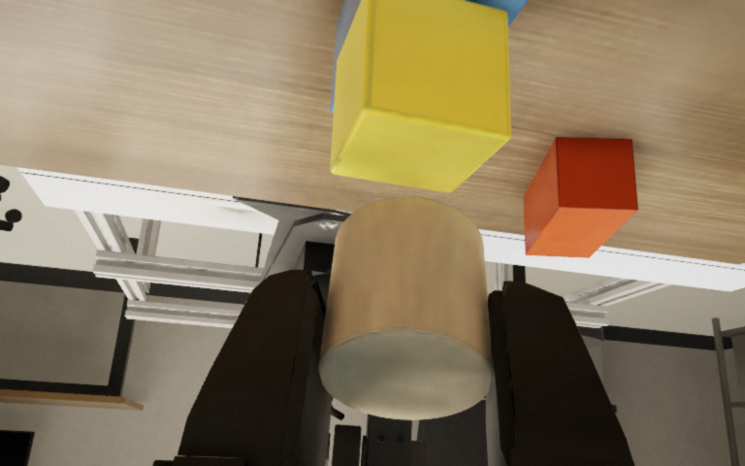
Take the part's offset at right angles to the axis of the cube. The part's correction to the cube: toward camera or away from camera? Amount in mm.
Toward camera, 6.6 mm.
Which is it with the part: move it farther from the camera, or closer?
Move it closer to the camera, 6.6 mm.
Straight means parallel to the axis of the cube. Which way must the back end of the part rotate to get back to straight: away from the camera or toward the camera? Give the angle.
Away from the camera, 24°
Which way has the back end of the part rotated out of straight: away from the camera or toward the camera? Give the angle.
Toward the camera, 24°
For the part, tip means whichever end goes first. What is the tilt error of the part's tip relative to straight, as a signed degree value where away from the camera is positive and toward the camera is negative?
+24°
